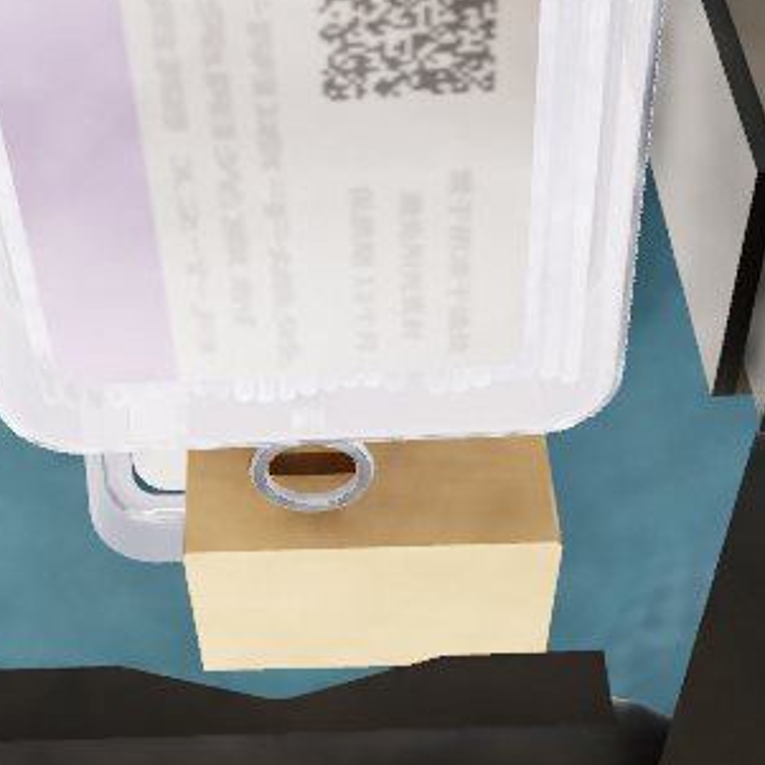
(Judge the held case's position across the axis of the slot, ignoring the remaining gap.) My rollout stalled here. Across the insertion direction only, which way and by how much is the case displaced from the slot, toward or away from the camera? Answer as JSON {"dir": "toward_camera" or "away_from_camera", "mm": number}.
{"dir": "toward_camera", "mm": 6.2}

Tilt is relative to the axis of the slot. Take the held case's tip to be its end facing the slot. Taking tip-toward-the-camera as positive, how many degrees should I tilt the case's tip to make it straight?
-7 degrees

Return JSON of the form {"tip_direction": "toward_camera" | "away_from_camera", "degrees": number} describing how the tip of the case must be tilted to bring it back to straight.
{"tip_direction": "away_from_camera", "degrees": 7}
